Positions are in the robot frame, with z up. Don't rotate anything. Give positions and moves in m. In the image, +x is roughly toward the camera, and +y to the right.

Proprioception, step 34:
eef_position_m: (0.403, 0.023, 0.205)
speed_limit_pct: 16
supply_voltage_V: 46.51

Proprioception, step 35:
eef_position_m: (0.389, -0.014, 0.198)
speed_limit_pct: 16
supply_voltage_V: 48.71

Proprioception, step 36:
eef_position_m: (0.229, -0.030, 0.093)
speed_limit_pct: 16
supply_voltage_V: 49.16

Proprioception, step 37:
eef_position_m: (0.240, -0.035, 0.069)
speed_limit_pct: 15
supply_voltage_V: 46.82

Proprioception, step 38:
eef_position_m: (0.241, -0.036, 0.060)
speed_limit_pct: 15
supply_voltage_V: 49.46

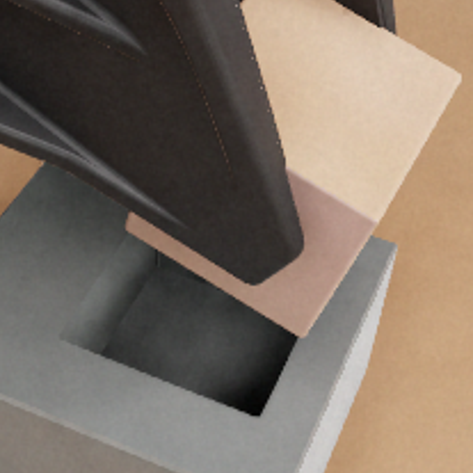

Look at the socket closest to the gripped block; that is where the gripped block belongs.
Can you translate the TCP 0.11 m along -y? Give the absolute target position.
(0.241, -0.146, 0.060)
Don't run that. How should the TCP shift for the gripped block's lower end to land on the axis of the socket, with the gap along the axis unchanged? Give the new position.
(0.250, -0.045, 0.060)
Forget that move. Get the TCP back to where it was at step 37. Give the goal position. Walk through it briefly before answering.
Now at (0.241, -0.036, 0.060)
Move by (-0.001, 0.001, 0.009)
x: 0.241 - 0.001 = 0.240
y: -0.036 + 0.001 = -0.035
z: 0.060 + 0.009 = 0.069
Answer: (0.240, -0.035, 0.069)
